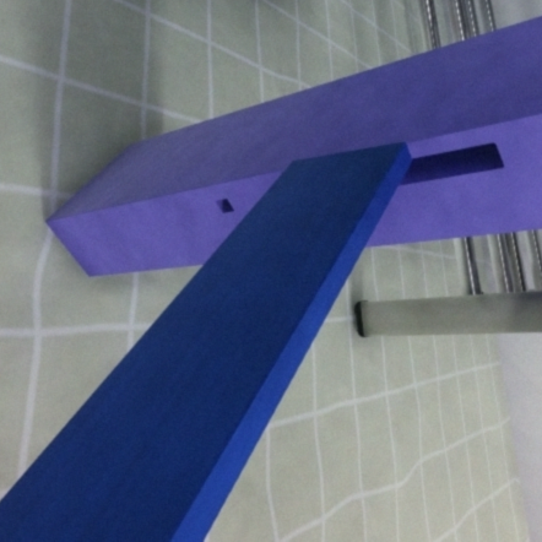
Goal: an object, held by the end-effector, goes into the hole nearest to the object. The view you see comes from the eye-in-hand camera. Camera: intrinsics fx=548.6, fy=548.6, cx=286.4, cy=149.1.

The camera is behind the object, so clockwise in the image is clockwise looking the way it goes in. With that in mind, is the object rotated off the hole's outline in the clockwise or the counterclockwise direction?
It's rotated off in the clockwise direction.
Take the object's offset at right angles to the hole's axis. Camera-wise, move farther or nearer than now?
Farther
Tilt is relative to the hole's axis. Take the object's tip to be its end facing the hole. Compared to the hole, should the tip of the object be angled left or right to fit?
Left.
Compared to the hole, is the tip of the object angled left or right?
Right.
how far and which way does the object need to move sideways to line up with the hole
16.0 mm right
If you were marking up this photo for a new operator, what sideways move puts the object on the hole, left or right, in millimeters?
Right, 16.0 mm
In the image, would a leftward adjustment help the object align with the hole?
No
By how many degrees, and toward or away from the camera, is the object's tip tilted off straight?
2 degrees, away from the camera.
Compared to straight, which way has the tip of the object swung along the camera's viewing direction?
Away from the camera
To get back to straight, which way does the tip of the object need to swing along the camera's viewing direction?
Toward the camera
